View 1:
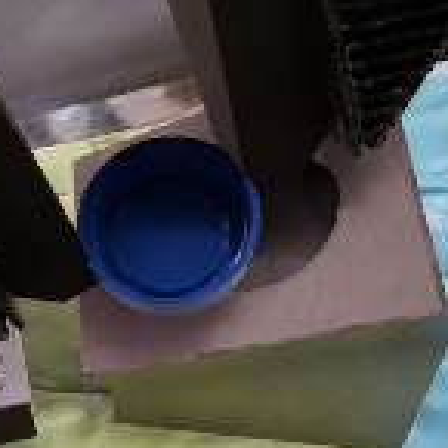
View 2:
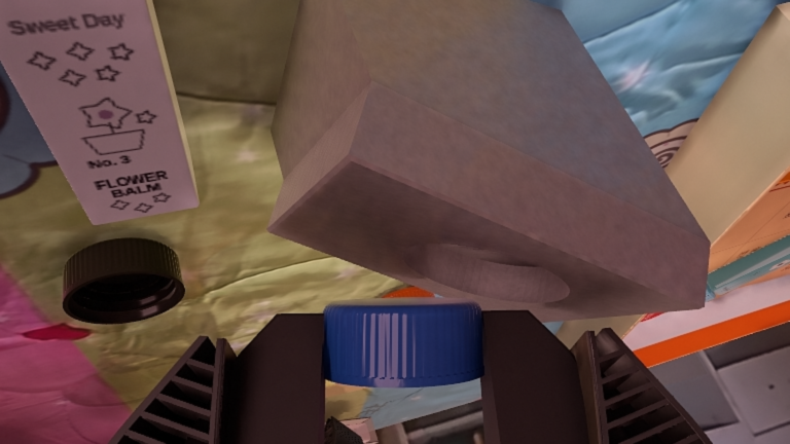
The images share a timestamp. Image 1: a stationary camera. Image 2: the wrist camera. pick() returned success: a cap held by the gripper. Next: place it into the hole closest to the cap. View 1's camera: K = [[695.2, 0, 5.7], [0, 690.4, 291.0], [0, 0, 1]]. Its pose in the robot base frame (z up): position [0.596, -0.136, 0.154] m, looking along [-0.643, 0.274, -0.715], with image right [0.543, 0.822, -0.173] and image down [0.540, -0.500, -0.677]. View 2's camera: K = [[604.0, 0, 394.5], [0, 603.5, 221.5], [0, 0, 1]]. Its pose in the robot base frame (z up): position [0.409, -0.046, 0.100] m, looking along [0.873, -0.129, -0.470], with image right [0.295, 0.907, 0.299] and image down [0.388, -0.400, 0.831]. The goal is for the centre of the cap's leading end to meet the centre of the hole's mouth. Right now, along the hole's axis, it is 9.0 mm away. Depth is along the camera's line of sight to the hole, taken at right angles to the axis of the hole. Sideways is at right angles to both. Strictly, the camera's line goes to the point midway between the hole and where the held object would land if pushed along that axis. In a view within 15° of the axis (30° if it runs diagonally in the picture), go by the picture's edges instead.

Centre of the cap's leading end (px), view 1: (170, 241)
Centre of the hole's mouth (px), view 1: (247, 211)
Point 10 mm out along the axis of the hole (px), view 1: (229, 192)
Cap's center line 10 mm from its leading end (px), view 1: (166, 225)
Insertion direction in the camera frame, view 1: [0.60, 0.29, 0.75]
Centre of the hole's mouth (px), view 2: (483, 275)
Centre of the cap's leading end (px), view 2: (401, 300)
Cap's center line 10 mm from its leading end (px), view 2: (402, 351)
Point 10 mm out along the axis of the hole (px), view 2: (472, 323)
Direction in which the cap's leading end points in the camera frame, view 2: [-0.02, -1.00, 0.08]
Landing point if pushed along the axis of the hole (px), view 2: (413, 258)
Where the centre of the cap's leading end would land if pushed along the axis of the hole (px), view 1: (188, 256)

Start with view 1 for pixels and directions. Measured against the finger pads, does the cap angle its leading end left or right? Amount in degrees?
0 deg

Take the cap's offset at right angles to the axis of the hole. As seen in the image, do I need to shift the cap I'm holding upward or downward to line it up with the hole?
upward

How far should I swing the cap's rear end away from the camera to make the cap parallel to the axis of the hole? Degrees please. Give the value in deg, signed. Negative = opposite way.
+17

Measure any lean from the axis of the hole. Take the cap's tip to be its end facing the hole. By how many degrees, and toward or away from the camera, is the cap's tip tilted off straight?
17 degrees, away from the camera.

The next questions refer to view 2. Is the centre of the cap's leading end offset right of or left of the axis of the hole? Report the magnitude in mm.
Left, 14.6 mm

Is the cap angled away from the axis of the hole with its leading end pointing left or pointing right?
Left
